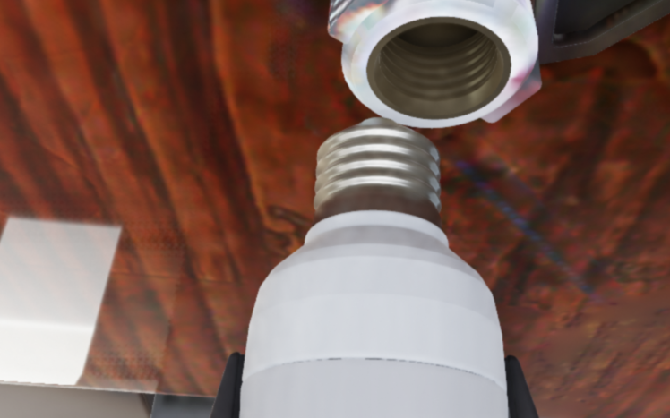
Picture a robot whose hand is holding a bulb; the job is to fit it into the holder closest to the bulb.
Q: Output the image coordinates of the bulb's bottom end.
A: (378, 129)

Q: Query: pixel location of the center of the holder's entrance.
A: (437, 72)

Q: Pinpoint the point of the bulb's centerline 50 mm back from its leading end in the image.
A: (373, 353)

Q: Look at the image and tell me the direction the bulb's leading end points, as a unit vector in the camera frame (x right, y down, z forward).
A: [0.05, -0.88, 0.47]

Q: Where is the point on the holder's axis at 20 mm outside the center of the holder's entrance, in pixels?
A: (439, 138)

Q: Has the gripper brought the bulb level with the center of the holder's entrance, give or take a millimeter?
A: No

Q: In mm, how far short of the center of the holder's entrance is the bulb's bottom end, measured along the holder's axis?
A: 17.6 mm

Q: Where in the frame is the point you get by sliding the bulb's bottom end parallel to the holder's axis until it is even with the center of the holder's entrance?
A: (380, 71)

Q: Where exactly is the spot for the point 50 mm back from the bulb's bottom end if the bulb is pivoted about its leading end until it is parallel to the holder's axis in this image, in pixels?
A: (372, 341)

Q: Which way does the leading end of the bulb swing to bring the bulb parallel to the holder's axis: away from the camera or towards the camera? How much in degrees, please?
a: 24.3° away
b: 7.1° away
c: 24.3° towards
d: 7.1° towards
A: b
